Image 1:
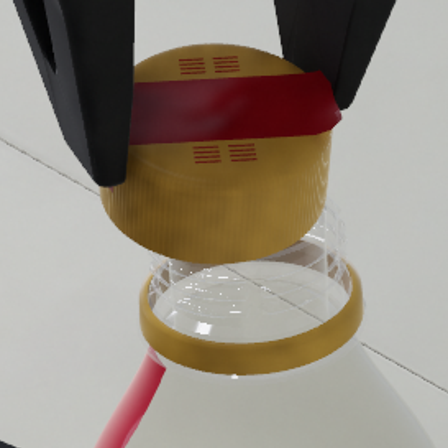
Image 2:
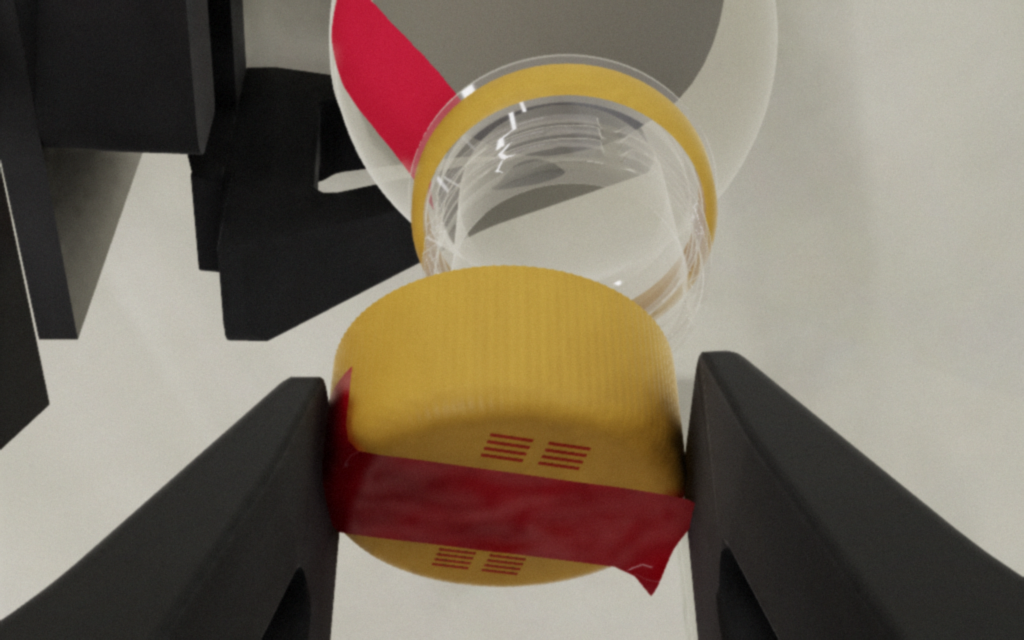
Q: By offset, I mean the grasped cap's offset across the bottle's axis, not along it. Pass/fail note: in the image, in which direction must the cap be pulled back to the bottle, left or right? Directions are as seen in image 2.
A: Right

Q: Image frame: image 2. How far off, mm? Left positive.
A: 5.8 mm

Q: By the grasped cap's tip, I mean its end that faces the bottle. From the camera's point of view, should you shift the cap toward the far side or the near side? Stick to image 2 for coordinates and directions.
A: The near side

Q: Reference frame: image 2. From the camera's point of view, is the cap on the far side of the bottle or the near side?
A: The far side

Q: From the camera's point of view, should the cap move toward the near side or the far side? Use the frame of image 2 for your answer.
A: Toward the near side.

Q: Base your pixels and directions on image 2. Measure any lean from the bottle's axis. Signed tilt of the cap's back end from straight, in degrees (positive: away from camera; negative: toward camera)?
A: +14°

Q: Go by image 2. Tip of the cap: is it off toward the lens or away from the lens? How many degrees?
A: Toward the lens, 14°

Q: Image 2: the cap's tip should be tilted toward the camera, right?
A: no
